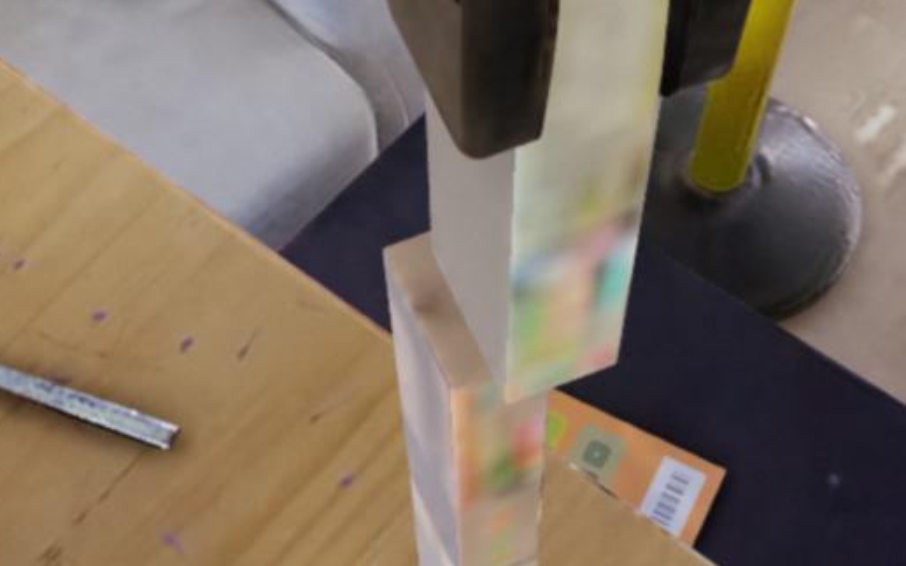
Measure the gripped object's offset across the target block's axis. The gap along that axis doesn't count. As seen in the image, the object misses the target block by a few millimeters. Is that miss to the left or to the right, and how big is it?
To the right, 7.3 mm
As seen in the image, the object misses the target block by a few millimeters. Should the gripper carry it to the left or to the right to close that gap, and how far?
To the left, 7.3 mm
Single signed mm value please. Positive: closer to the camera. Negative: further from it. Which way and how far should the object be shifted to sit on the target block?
-7.3
